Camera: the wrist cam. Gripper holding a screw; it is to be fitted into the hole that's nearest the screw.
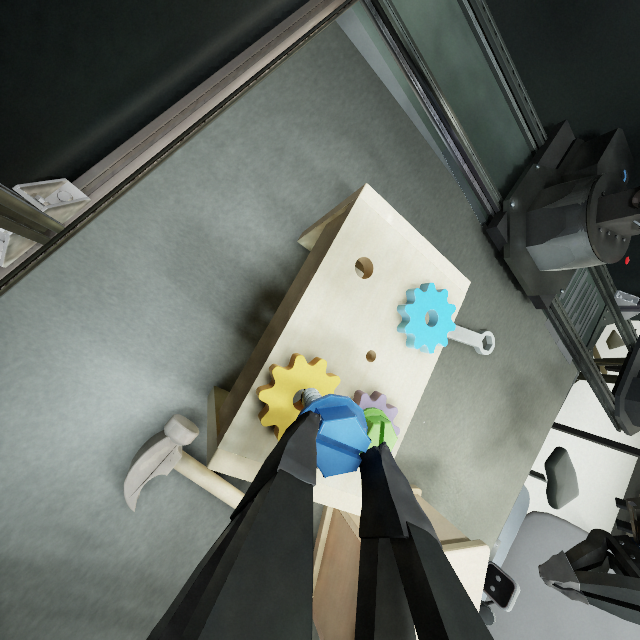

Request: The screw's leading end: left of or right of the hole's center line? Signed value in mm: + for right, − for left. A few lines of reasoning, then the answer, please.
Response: Leading end at (309, 396), hole at (303, 399)
Gap along the axis ≈ 1.6 mm
Pushed straight in, it lands at (308, 395)
Its miss has a component of 5.1 px right
Scale that way ≈ 1.56 px/mm
Offset = 5.1 / 1.56 = 3.3 mm
Answer: 3.3
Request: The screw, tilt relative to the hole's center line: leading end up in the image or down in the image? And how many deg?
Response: up, 3°
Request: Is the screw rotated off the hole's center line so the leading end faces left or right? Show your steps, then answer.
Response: Leading end at (309, 396)
50 mm back along its center line: (334, 438)
If it were straight, that would be at (352, 430)
The difference has a component of 16.7 px left
At about 2.1 px/mm, that's 16.7 / 2.1 = 8.0 mm
Its rear end leans asin(8.0 / 50) = 9° that way, so its leading end points right
Answer: right
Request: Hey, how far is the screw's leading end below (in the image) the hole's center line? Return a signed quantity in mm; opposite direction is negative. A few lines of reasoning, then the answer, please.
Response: Leading end at (309, 396), hole at (303, 399)
Gap along the axis ≈ 1.6 mm
Pushed straight in, it lands at (308, 395)
Its miss has a component of 3.3 px up in the image
Scale that way ≈ 1.63 px/mm
Offset = 3.3 / 1.63 = 2.0 mm
Answer: -2.0
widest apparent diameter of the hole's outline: 23 px
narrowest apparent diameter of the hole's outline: 20 px
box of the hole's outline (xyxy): [292, 388, 313, 410]
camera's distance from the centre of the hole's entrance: 16.8 cm
